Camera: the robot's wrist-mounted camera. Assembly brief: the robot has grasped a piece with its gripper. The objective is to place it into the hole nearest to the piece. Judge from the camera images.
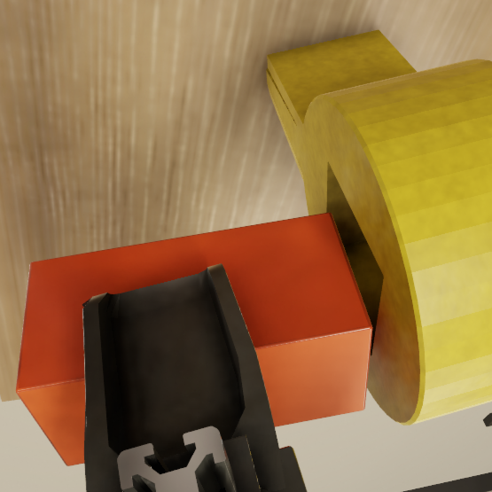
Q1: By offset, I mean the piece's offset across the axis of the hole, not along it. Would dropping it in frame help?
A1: No
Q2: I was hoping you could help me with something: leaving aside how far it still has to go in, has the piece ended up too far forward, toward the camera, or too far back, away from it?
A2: forward
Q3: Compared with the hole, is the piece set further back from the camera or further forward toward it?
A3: Further forward
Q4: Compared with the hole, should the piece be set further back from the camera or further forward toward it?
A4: Further back
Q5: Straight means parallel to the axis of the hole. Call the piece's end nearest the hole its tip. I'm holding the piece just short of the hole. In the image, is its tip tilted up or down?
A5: Down
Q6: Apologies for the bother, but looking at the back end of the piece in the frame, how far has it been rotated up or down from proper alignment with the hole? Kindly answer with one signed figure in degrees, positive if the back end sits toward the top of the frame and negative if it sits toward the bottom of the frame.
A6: +5°
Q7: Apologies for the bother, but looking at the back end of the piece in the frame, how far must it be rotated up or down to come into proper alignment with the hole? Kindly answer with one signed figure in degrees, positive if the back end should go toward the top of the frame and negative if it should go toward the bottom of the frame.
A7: -5°
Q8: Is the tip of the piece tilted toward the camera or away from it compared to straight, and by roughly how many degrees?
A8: Toward the camera, 2°
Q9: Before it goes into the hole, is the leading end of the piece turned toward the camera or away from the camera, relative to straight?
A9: toward
